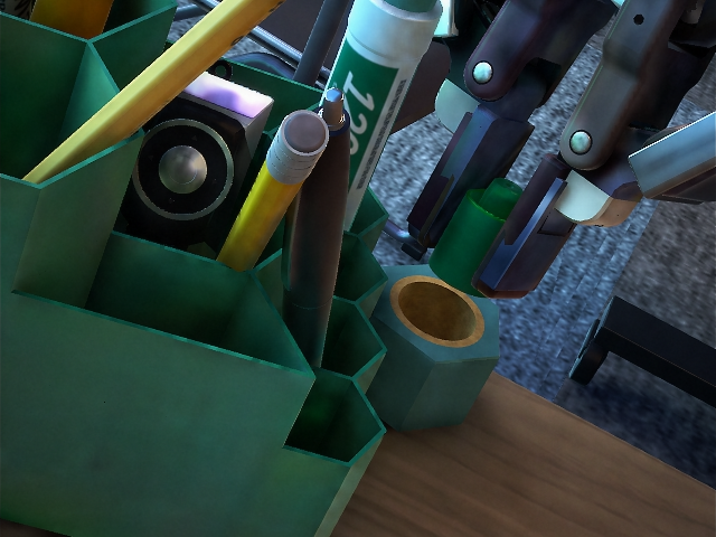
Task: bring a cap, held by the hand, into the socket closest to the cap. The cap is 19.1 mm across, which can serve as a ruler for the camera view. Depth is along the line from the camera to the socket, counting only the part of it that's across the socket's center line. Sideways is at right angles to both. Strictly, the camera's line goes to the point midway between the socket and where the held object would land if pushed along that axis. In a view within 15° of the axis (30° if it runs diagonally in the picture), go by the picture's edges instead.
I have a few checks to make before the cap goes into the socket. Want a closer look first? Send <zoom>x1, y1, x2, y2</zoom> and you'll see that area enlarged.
<zoom>340, 120, 590, 370</zoom>
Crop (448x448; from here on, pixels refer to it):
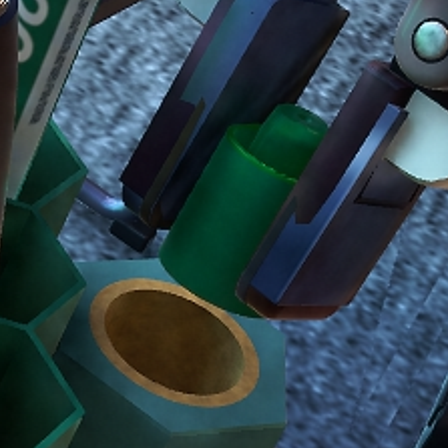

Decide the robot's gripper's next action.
Tilt the cap's upper end 13 degrees closer to the camera, pivoting on its bottom. Move the cap 1.6 mm left and 2.0 mm closer to the camera. Then push it straight in.
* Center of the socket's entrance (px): (174, 341)
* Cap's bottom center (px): (220, 280)
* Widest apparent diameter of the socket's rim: 151 px
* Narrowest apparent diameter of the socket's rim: 89 px
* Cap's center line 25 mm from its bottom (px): (299, 128)
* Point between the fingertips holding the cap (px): (225, 259)
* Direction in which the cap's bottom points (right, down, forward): [-0.40, 0.83, 0.39]
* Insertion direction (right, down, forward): [-0.34, 0.73, 0.59]
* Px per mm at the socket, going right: 7.1
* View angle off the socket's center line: 54 degrees
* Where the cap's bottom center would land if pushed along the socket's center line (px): (188, 339)
